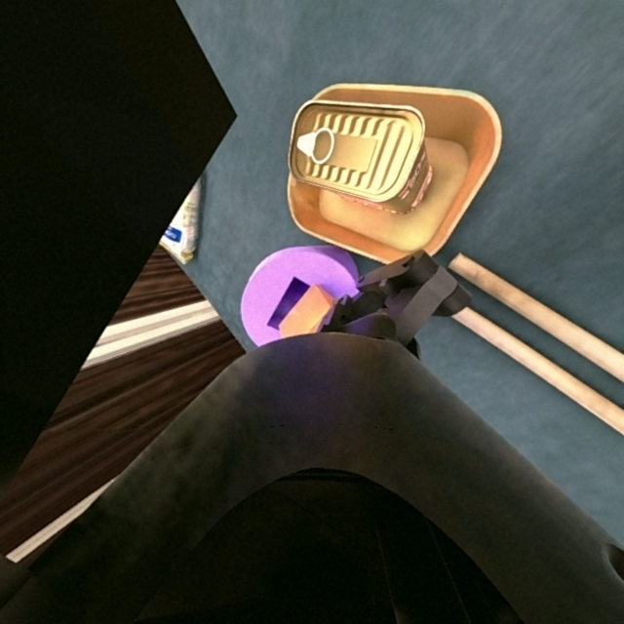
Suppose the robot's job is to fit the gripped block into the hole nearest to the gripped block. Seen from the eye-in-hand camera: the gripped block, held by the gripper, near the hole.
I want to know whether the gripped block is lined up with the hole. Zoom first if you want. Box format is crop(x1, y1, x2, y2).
crop(240, 220, 390, 370)
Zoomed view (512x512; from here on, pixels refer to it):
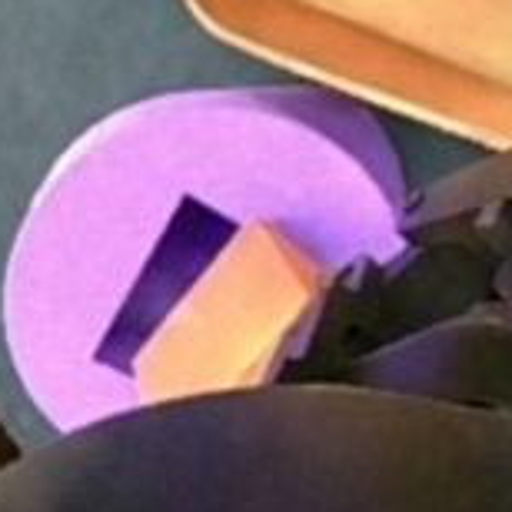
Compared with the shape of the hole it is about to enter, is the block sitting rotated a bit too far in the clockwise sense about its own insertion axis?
Yes
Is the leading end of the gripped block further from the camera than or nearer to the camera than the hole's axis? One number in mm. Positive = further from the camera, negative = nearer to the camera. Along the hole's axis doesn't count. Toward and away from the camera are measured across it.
5.0
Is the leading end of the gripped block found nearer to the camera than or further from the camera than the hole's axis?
further
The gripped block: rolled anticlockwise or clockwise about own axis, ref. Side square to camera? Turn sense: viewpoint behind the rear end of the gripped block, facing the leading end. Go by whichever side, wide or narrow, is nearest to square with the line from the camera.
anticlockwise
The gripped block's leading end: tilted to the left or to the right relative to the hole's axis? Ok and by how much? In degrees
left, 5 deg
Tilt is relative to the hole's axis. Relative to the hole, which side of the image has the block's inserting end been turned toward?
Left
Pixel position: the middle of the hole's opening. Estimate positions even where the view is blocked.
(216, 319)
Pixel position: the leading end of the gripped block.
(257, 334)
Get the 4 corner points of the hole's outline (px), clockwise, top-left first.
(184, 191), (342, 280), (242, 426), (88, 358)
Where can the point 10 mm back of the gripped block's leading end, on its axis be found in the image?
(266, 351)
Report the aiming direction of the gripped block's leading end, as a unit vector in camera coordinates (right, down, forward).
[-0.25, -0.43, 0.87]
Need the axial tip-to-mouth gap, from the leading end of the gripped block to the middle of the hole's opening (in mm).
7.1 mm
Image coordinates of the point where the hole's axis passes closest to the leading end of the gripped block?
(219, 330)
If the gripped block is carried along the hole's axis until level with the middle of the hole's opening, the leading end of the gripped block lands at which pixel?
(253, 323)
